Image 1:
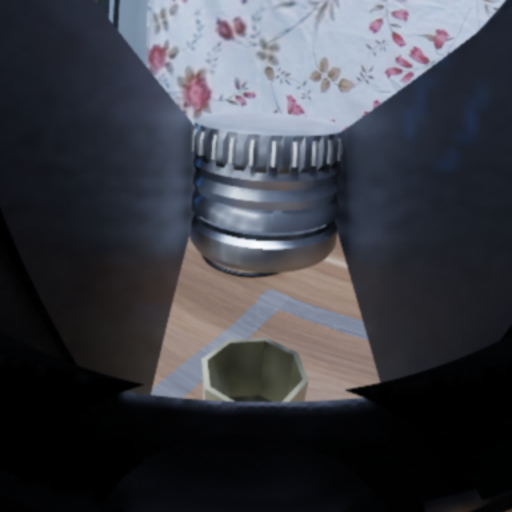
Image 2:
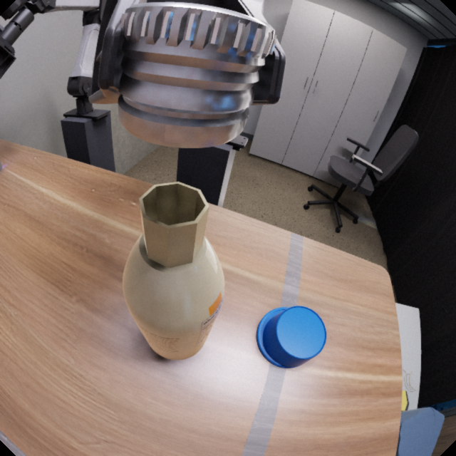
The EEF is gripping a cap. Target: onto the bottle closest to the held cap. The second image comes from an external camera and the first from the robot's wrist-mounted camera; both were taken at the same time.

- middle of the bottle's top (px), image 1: (254, 371)
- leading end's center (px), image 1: (262, 242)
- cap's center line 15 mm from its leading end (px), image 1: (266, 180)
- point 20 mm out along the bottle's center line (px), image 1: (258, 315)
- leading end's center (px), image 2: (181, 117)
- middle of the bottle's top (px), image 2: (173, 201)
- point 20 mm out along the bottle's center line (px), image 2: (176, 156)
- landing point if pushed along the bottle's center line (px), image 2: (174, 214)
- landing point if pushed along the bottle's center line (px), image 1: (254, 352)

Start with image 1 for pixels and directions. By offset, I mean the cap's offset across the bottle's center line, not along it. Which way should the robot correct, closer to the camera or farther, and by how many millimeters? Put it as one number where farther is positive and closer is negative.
-7.2 mm

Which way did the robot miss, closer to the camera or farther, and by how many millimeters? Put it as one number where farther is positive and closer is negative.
+7.2 mm

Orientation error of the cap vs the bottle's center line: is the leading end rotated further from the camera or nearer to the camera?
nearer

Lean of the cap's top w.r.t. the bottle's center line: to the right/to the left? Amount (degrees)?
left, 1°

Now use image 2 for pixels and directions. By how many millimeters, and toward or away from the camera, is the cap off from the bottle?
7.2 mm toward the camera.

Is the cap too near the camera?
Yes
